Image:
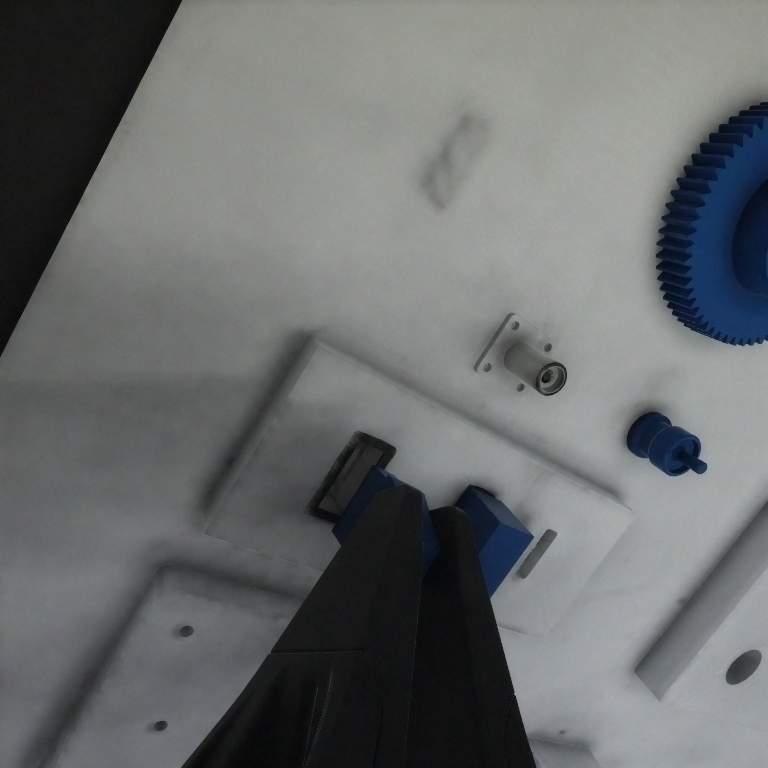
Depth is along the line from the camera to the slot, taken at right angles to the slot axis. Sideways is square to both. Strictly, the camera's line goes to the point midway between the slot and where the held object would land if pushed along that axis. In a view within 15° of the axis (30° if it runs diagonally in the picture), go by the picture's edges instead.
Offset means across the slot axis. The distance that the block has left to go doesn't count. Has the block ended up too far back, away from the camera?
Yes
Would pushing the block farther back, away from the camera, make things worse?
Yes
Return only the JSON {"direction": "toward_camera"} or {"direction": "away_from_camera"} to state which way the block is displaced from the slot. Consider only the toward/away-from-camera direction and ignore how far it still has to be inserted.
{"direction": "away_from_camera"}
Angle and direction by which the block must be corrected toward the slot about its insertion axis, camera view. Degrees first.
3° counterclockwise
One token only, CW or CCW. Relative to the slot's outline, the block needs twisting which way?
CCW
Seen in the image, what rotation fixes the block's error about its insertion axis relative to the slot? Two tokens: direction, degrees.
anticlockwise 3
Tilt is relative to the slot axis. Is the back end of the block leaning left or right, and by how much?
Right, 6°
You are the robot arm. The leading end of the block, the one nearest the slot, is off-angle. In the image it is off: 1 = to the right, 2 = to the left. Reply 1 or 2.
2
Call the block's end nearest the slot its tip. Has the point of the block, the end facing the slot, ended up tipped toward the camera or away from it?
Away from it
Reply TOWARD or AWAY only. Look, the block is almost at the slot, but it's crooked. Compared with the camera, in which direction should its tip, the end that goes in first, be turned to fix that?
TOWARD
